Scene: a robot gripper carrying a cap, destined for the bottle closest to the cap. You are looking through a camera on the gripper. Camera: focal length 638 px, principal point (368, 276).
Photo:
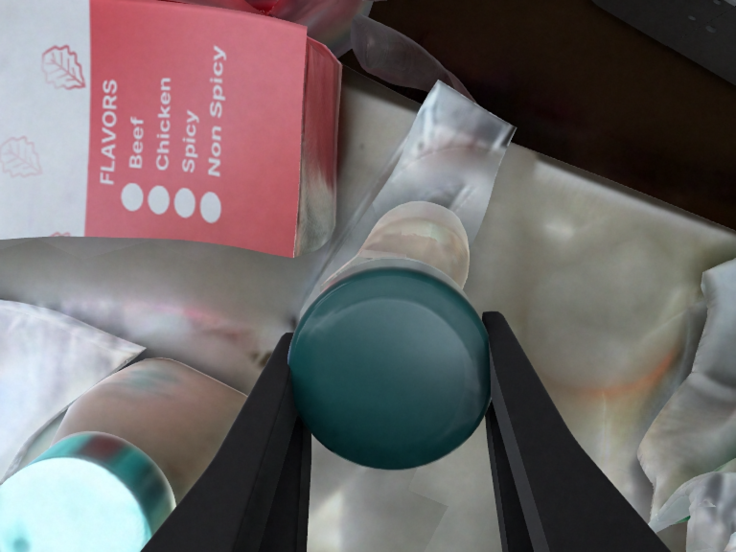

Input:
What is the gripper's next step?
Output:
Move the cap 5.2 mm left. Then slide it straight on.

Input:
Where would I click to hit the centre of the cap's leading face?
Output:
(392, 343)

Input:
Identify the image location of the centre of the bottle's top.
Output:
(375, 316)

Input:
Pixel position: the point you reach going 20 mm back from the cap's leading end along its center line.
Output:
(390, 371)

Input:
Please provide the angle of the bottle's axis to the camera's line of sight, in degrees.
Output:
11.9 degrees

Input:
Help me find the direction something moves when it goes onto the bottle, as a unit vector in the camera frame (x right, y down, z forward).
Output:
[0.08, -0.13, 0.99]

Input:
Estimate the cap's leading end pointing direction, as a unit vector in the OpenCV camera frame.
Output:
[0.06, -0.13, 0.99]

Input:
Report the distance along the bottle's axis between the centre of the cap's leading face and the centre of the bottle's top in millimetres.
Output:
Hard to tell from nearly end-on: about 16 to 33 mm. A look from the side would help.

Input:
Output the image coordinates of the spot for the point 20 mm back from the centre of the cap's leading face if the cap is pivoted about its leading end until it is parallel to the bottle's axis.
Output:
(388, 371)

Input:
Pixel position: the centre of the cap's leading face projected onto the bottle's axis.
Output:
(367, 340)

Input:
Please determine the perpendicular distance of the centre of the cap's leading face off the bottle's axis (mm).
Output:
5.2 mm
